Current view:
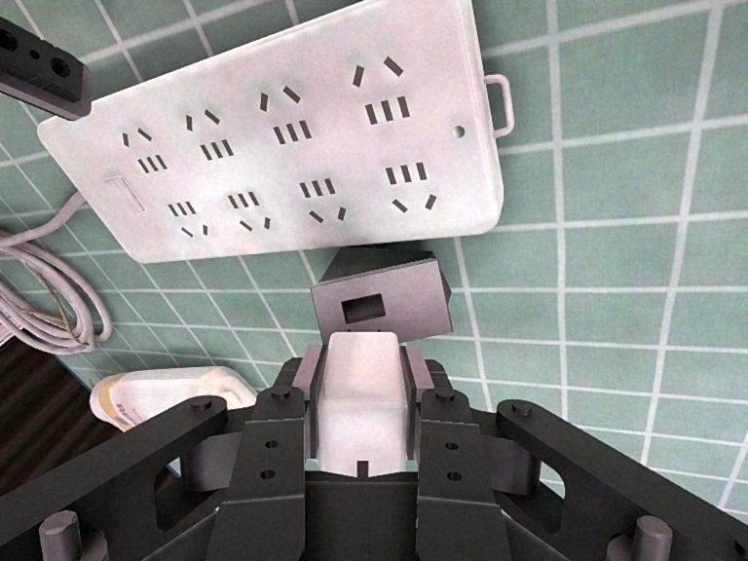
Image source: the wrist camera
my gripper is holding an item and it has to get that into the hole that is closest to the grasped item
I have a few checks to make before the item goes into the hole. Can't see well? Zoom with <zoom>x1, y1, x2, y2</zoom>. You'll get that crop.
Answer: <zoom>320, 260, 470, 410</zoom>
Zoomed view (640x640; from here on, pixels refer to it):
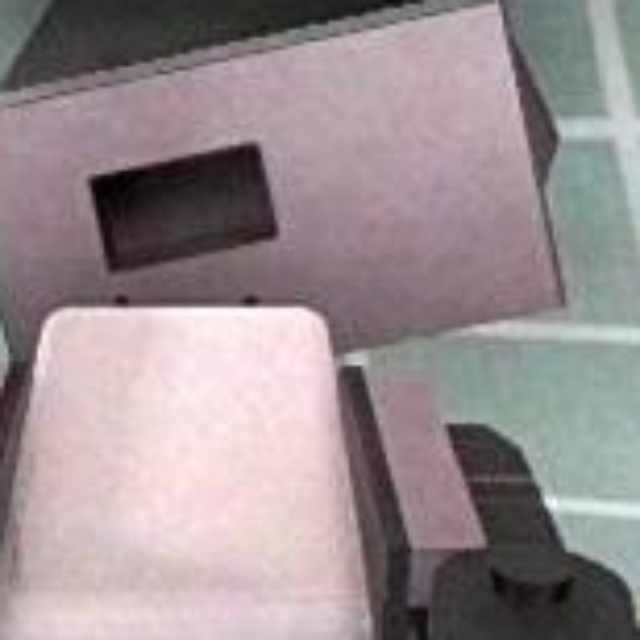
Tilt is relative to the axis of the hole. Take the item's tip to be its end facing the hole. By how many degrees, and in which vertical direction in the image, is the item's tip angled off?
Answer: 13° up
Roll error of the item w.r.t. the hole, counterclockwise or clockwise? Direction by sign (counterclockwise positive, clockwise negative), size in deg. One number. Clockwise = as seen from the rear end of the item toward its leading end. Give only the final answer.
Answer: -13
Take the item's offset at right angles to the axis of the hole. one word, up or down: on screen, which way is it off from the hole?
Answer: down
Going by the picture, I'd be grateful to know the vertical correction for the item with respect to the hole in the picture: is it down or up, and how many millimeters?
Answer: Up, 10.1 mm
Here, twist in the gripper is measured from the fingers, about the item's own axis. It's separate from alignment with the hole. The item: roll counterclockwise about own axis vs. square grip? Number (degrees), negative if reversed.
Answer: 1
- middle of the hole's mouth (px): [183, 208]
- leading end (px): [186, 323]
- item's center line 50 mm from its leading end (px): [182, 603]
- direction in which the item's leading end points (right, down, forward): [-0.02, -0.29, 0.96]
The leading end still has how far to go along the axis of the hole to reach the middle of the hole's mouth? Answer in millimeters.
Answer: Can't tell exactly when looking along the axis: roughly 0 to 16 mm. A side view would help.
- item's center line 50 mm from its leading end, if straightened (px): [169, 456]
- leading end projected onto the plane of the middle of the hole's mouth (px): [188, 303]
